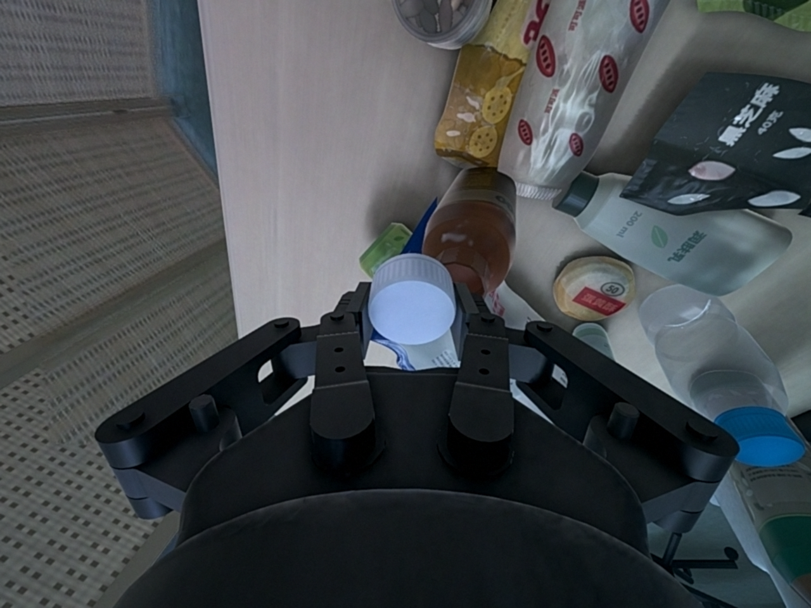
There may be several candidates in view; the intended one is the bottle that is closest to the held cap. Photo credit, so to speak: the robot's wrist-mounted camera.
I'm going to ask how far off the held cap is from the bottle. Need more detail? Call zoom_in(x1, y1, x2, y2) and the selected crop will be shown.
zoom_in(290, 150, 520, 380)
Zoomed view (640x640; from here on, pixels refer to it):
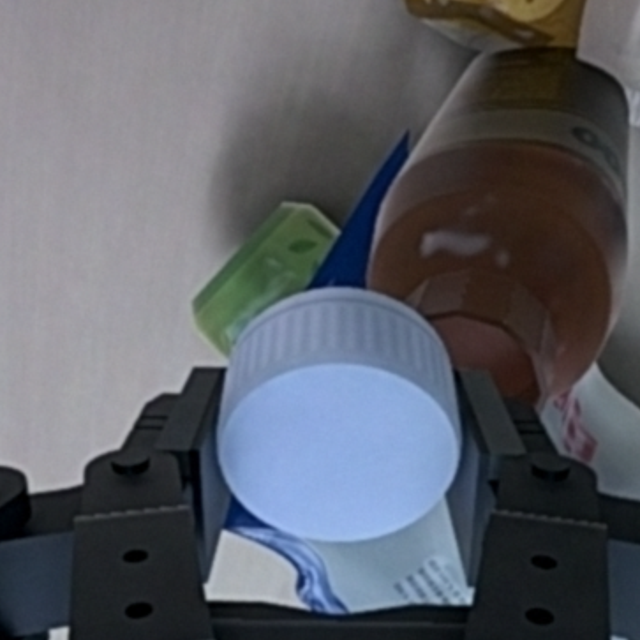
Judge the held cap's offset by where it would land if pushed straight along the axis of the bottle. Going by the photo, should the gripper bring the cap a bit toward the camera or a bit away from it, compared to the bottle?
A bit away from the camera, 4 mm.
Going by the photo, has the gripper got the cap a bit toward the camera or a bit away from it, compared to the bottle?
A bit toward the camera, 4 mm.
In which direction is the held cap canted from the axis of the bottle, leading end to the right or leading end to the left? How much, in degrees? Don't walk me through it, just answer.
left, 16°
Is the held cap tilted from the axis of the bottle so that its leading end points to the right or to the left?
left
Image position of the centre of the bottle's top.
[459, 387]
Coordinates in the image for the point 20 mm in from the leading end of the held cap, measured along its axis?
[338, 456]
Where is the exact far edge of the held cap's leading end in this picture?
[311, 460]
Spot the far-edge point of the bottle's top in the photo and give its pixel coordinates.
[430, 449]
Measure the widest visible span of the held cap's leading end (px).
222 px
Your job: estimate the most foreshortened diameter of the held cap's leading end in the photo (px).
178 px
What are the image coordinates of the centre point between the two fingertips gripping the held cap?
[339, 430]
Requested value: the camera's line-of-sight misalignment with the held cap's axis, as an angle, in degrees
37°
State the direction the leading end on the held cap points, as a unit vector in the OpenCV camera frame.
[0.02, -0.64, 0.77]
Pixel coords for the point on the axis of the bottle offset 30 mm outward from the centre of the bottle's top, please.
[428, 486]
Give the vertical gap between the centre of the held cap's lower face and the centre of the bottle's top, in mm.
17 mm
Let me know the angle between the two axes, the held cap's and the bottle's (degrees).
16°
